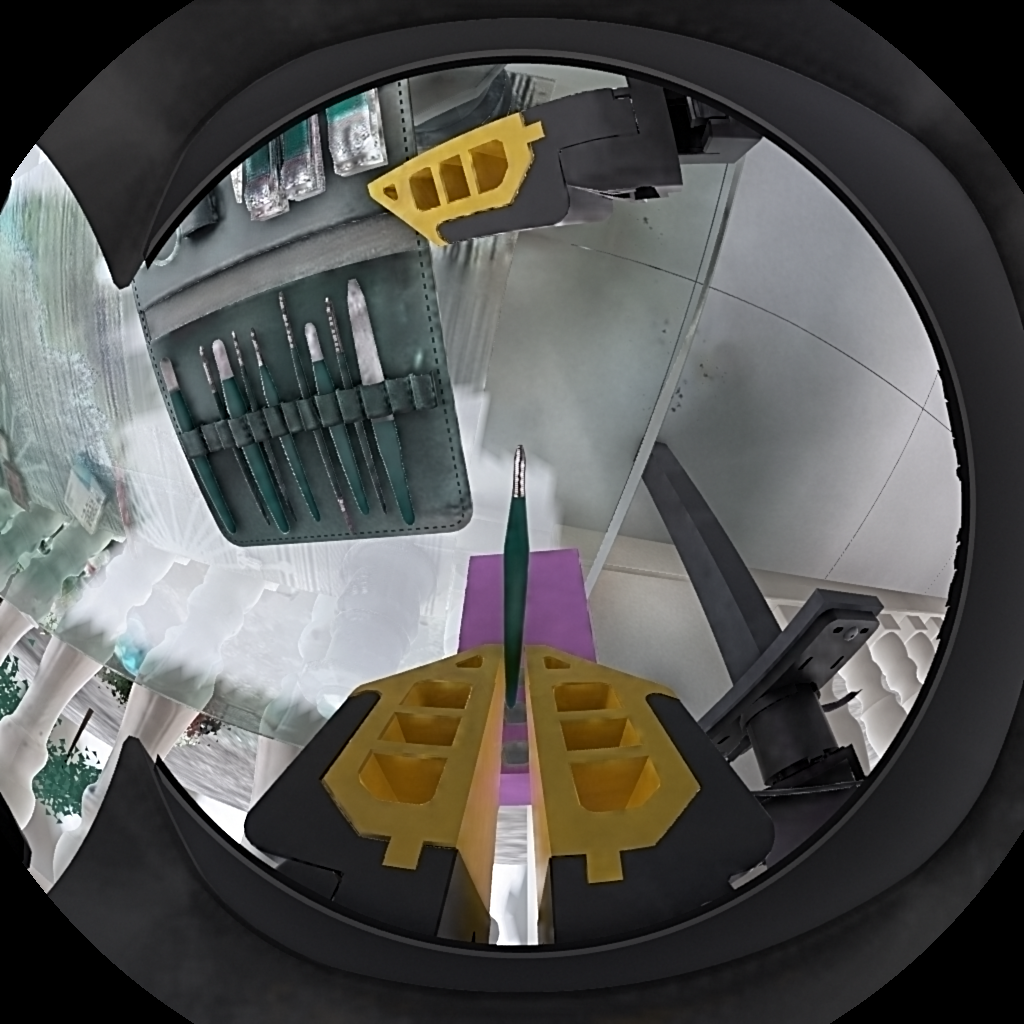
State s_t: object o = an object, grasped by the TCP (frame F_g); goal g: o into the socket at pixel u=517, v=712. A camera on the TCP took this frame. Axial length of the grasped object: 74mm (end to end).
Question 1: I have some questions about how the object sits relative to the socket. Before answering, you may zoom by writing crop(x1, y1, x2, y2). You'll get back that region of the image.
crop(410, 630, 570, 790)
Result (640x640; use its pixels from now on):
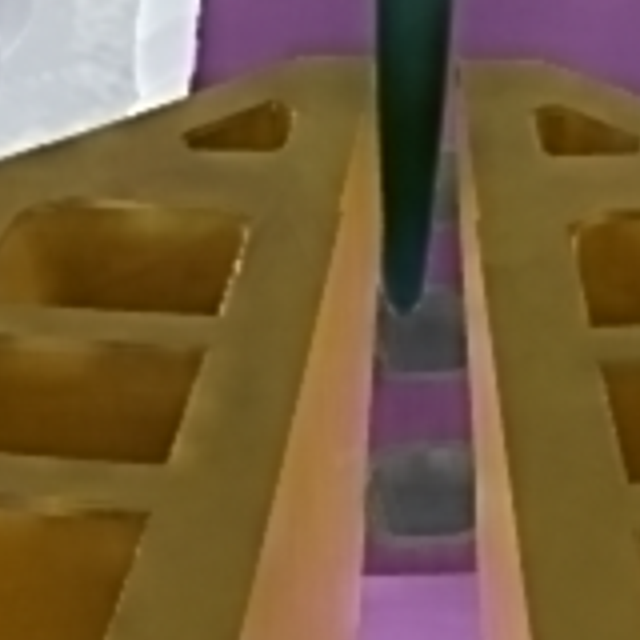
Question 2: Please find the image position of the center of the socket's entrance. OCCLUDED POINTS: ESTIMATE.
x=428, y=331
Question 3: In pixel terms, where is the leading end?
x=402, y=308
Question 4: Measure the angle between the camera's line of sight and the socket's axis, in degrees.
29
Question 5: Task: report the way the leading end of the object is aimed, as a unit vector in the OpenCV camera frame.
[-0.03, 0.86, 0.50]
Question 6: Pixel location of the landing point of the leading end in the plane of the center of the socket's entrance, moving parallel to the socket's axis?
x=424, y=405
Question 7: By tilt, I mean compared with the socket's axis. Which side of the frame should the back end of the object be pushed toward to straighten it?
Left
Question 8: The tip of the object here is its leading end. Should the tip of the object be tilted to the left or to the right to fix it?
The tip should be tilted to the right.
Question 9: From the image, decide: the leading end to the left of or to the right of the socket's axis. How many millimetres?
1.5 mm left
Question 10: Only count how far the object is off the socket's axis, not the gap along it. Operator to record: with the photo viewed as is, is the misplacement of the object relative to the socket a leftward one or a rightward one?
Leftward
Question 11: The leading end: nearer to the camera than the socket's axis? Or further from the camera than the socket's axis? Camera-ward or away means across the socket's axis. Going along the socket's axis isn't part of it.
nearer
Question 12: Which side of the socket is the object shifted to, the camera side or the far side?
The camera side, 6.4 mm.
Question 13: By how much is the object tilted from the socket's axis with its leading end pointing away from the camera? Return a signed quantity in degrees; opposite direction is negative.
-3
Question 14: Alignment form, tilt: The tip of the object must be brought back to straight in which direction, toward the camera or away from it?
The tip must be brought back 3° away from the camera.
